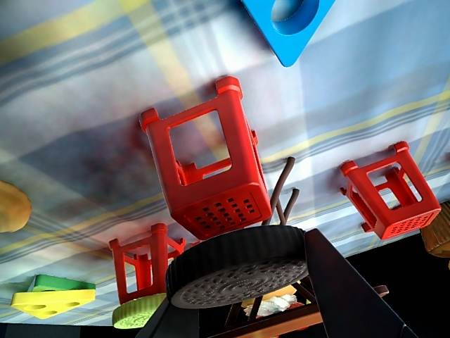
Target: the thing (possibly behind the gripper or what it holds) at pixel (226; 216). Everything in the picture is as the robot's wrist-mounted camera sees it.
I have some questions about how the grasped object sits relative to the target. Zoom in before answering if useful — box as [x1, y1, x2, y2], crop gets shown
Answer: [110, 108, 340, 338]
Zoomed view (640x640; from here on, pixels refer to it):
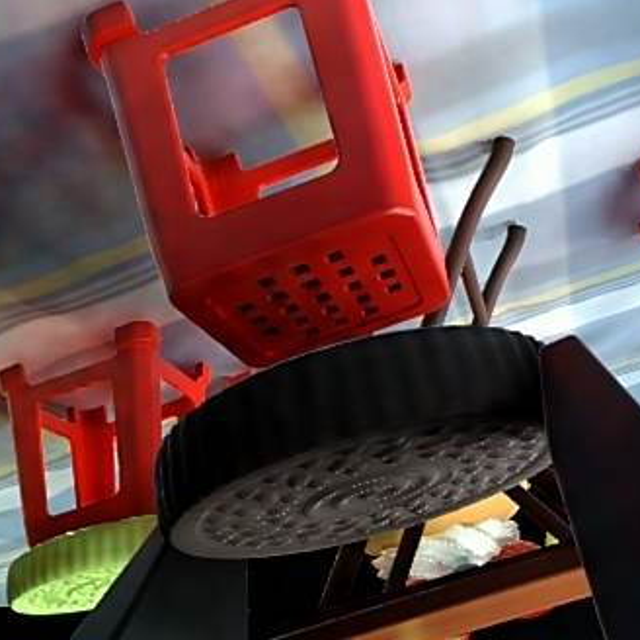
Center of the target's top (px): (322, 301)
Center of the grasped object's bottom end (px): (358, 418)
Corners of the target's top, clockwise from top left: (152, 296), (416, 199), (458, 306), (254, 376)
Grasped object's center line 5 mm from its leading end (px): (369, 463)
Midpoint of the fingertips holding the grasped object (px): (378, 440)
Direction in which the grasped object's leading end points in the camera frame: [-0.22, -0.78, 0.59]
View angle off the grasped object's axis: 72.4°
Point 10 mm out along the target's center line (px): (343, 383)
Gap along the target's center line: 12.3 mm
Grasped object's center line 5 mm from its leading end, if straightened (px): (369, 463)
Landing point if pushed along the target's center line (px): (332, 319)

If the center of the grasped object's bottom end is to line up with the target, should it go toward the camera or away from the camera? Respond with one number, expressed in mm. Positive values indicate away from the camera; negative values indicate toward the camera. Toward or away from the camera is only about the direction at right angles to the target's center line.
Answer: -5.3
